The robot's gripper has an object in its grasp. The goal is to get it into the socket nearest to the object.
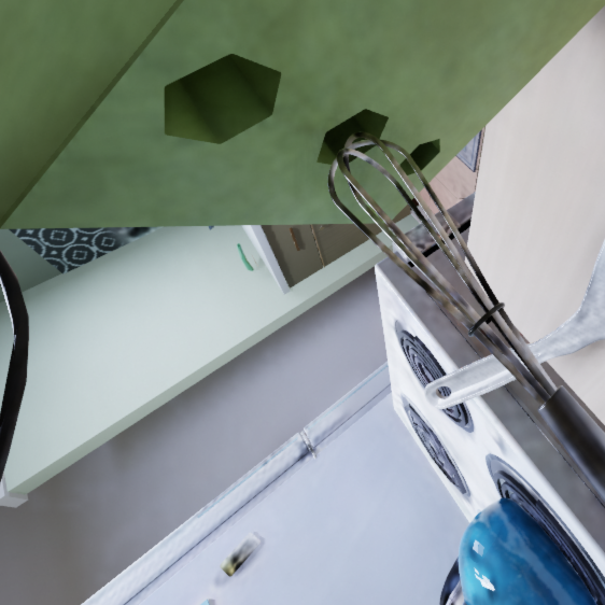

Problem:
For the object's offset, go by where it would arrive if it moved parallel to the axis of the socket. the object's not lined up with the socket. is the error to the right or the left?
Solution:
to the left

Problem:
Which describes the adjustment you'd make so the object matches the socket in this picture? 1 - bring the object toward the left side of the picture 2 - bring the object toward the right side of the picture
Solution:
2

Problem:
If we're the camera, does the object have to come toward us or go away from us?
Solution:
away from us

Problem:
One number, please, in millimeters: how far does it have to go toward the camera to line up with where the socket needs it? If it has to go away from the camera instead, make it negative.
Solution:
-6 mm

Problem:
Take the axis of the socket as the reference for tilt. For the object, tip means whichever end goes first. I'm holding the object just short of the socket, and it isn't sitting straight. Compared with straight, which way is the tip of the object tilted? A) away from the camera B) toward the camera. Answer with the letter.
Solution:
A
